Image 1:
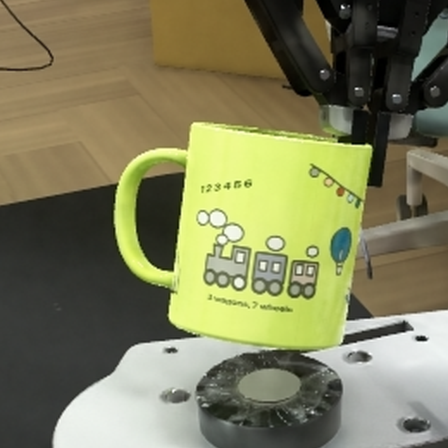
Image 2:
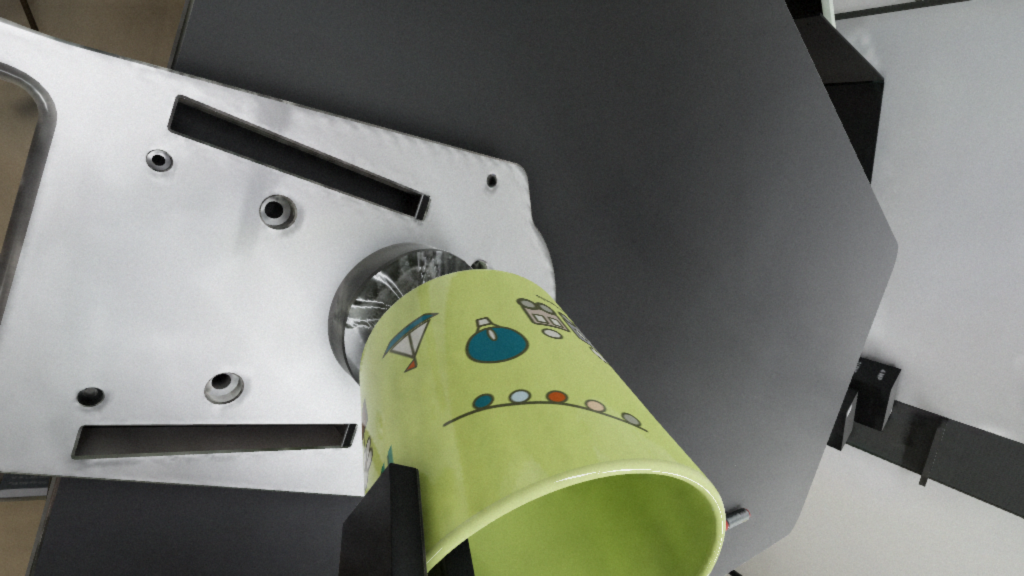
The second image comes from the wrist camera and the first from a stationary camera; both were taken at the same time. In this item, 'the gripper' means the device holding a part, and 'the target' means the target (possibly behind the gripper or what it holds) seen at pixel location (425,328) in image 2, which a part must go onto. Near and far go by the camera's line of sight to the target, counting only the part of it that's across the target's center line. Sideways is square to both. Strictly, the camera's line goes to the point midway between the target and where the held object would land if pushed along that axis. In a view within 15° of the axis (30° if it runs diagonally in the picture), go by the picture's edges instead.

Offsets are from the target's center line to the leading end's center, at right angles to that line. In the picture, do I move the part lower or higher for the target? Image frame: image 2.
Move it higher in the picture.
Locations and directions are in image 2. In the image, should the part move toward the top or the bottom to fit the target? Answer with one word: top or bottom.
top
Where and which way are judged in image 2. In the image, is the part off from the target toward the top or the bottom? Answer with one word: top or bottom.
bottom
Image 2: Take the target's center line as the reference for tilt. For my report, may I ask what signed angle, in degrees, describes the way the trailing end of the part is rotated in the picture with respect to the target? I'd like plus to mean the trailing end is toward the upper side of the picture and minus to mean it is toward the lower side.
-20°
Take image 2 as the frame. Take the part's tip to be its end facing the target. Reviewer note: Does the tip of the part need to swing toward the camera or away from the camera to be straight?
The tip needs to swing 11° toward the camera.
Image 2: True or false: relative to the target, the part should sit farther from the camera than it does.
False
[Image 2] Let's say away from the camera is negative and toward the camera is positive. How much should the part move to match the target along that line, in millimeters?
+5.6 mm
